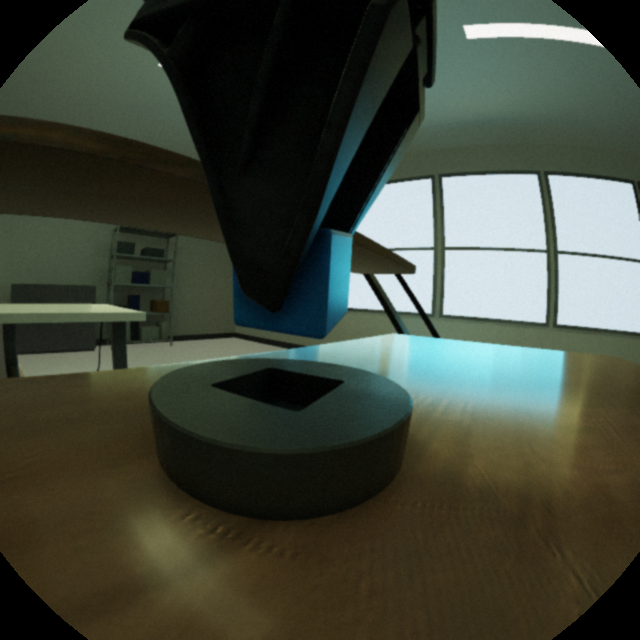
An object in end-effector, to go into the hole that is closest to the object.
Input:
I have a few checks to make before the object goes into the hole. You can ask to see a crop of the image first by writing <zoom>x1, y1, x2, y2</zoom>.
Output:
<zoom>130, 210, 440, 520</zoom>
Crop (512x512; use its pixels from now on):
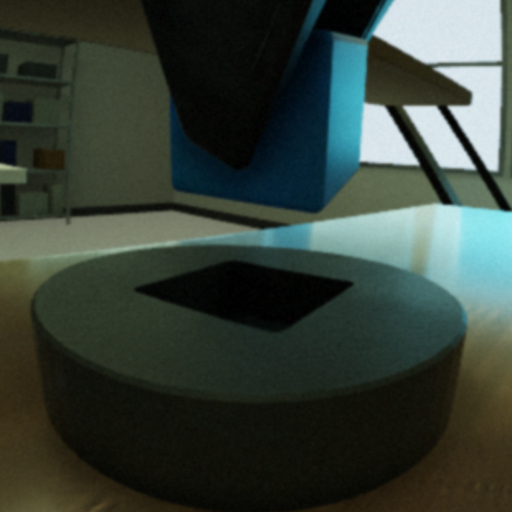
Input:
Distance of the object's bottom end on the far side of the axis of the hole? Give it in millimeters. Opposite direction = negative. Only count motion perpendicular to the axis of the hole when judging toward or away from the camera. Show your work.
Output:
Bottom at (272, 180), hole at (249, 287)
Gap along the axis ≈ 21.7 mm
Pushed straight in, it lands at (268, 287)
Its miss has a component of 0.8 px farther from the camera
Scale that way ≈ 1.45 px/mm
Offset = 0.8 / 1.45 = 0.6 mm
So: 0.6
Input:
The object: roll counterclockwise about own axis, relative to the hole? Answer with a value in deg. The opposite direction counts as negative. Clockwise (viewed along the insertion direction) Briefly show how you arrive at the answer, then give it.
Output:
Across its bottom, its midline runs from (209, 171) to (343, 190)
Matched to the hole, that would run from (215, 169) to (340, 194)
So it's rolled about 8° counterclockwise
So: 8
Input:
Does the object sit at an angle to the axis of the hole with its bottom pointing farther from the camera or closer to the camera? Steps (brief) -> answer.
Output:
If it were straight, the object would be seen about 87° from end-on
It's seen about 73° from end-on
Its top leans 87 - 73 = 14° closer to the camera, so its bottom points farther from the camera
So: farther
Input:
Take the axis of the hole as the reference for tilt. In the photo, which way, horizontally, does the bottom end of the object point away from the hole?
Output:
Right
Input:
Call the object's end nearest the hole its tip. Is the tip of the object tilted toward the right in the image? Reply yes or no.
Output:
yes
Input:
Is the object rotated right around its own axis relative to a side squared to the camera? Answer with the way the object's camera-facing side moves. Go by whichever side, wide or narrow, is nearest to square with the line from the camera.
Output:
no
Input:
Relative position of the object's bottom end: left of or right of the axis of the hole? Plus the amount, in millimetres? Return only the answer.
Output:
3.8 mm right
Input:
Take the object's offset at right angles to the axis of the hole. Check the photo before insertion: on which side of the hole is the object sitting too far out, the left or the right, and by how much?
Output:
The right, 3.8 mm
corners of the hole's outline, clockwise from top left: (129, 289), (232, 259), (356, 282), (278, 334)
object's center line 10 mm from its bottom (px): (274, 130)
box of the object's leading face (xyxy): [168, 156, 360, 217]
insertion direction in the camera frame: [-0.06, 1.00, 0.06]
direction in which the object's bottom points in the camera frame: [-0.05, 0.96, 0.28]
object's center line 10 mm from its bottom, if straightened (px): (275, 129)
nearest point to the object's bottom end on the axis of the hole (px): (253, 180)
